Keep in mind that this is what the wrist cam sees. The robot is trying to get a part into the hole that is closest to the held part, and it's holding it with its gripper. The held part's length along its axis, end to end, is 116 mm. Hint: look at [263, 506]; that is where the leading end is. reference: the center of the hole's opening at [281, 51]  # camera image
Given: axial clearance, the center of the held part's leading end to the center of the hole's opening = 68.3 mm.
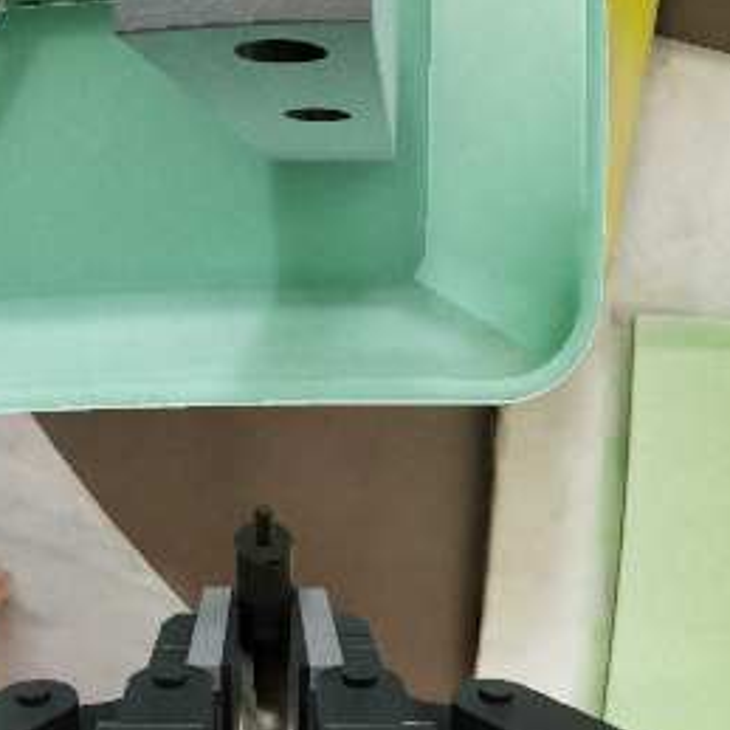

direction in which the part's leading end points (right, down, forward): [0.05, -0.73, -0.68]
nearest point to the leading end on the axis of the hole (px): [274, 514]
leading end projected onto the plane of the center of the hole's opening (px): [269, 59]
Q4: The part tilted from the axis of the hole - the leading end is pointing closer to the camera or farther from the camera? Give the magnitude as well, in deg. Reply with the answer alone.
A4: 27 degrees closer
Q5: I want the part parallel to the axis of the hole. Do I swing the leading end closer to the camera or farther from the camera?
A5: farther
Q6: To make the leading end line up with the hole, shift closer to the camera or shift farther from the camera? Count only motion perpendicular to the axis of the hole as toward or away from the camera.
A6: closer
